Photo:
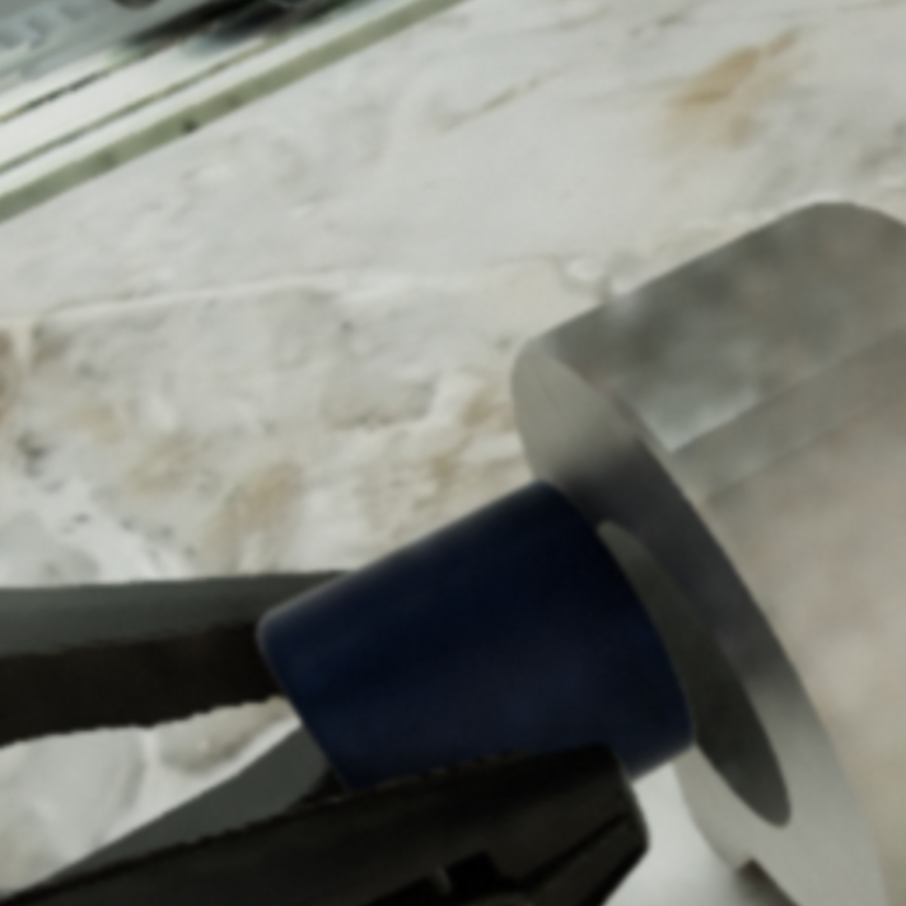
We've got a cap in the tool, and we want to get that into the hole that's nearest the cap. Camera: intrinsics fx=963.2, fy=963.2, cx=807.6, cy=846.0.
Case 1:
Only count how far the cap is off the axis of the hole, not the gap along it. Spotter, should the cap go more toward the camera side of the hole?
Yes
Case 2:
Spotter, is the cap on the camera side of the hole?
No
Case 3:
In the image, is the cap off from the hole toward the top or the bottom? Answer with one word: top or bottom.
top
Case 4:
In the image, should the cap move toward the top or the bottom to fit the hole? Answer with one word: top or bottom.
bottom
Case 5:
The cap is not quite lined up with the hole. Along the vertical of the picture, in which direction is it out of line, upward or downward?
Upward
